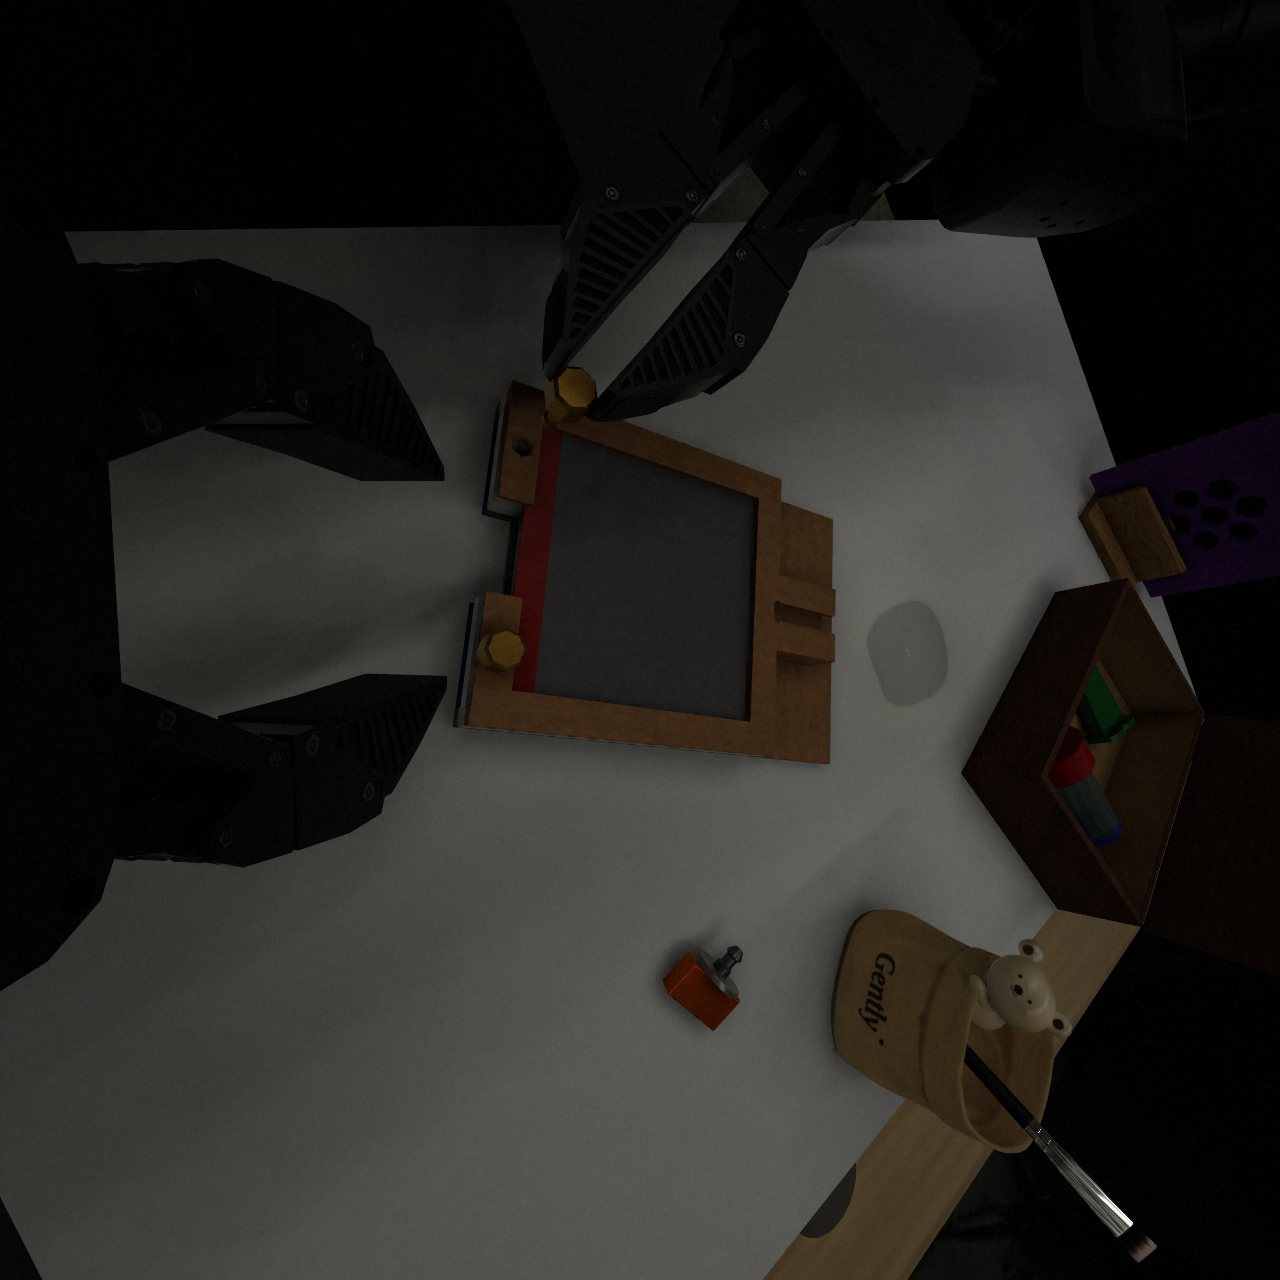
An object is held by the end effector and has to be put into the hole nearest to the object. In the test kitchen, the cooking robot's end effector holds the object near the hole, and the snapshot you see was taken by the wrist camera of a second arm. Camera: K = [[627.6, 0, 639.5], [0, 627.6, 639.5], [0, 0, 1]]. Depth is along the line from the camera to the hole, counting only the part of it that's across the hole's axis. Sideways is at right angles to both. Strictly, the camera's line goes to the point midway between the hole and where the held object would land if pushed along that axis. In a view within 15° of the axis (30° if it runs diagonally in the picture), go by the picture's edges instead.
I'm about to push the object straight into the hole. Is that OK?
Not yet. Swing the object's upper end 8 degrees further from the camera, pivoting on its lower end. Move the object 2.0 mm to the left. Then guide it straight in.
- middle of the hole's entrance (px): (522, 446)
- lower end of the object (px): (546, 425)
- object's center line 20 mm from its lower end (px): (561, 406)
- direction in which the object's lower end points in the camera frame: [-0.41, 0.03, 0.91]
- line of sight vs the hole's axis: 31 degrees
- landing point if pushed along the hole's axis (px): (526, 448)
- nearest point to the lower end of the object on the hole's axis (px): (541, 422)
